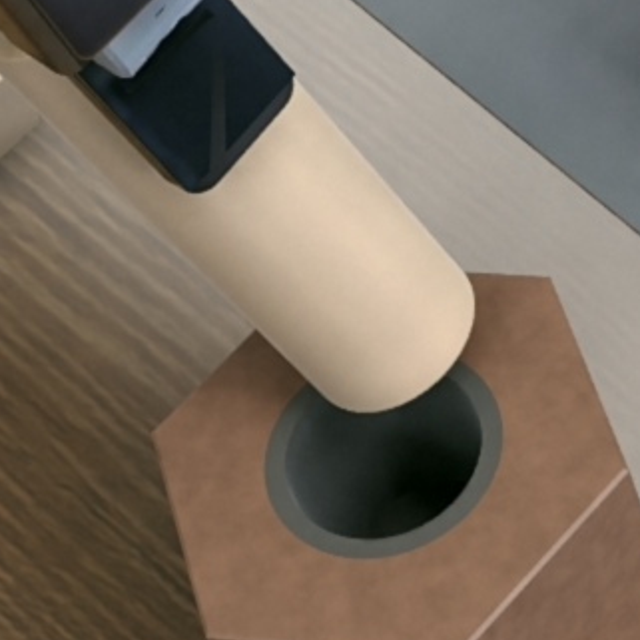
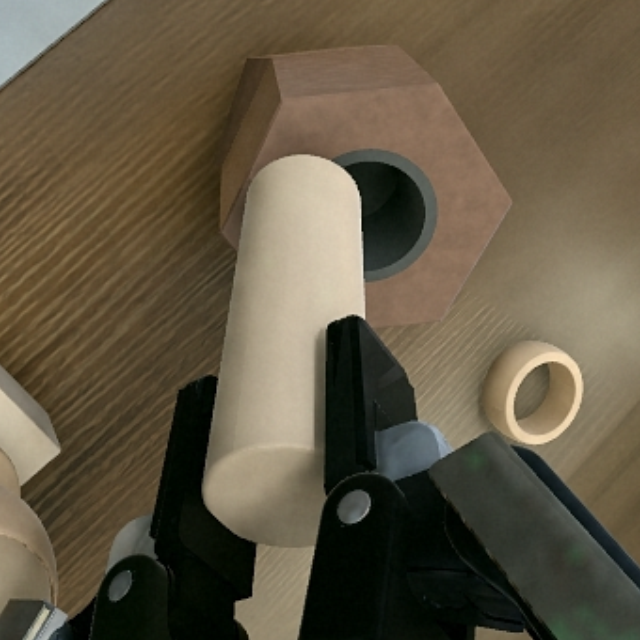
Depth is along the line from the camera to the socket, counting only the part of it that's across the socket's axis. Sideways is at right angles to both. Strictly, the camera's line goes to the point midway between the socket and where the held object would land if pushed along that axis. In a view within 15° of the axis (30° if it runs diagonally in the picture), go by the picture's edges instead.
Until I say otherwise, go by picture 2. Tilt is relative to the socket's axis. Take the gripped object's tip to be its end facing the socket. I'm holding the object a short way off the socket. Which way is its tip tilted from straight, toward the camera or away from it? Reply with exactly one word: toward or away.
toward
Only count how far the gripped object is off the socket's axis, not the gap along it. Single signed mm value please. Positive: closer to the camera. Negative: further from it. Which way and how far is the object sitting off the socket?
12
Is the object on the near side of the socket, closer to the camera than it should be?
Yes
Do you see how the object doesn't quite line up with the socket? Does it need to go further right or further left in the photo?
It needs to go further right.
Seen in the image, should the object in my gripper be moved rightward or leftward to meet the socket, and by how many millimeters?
Rightward, 14 mm
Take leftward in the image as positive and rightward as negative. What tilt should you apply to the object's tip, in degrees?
10°
